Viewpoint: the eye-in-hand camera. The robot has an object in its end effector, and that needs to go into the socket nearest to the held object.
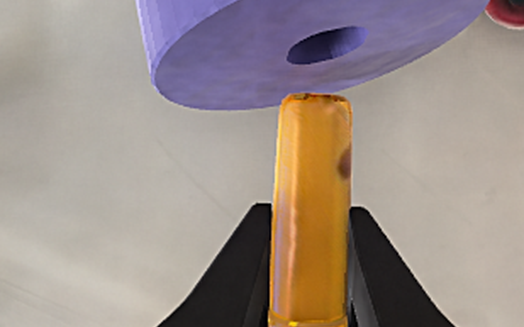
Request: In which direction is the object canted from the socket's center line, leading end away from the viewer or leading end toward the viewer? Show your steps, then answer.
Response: If it were straight, the object would be seen about 74° from end-on
It's seen about 88° from end-on
Its tail end leans 88 - 74 = 14° away from the viewer, so its leading end points toward the viewer
=> toward
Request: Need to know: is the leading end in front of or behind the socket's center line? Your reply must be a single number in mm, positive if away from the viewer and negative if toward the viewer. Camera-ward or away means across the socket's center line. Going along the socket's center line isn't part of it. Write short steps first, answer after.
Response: Leading end at (316, 93), socket at (327, 46)
Gap along the axis ≈ 3.5 mm
Pushed straight in, it lands at (310, 75)
Its miss has a component of 22.4 px away from the viewer
Scale that way ≈ 1.92 px/mm
Offset = 22.4 / 1.92 = 11.7 mm
=> 11.7
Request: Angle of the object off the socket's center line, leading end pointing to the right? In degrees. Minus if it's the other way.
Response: 20
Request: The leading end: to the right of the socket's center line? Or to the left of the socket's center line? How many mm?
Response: left, 4.0 mm
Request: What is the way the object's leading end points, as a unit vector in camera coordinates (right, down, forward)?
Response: [0.05, -0.99, 0.16]
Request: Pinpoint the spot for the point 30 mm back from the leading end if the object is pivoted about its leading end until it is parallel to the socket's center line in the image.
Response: (372, 275)
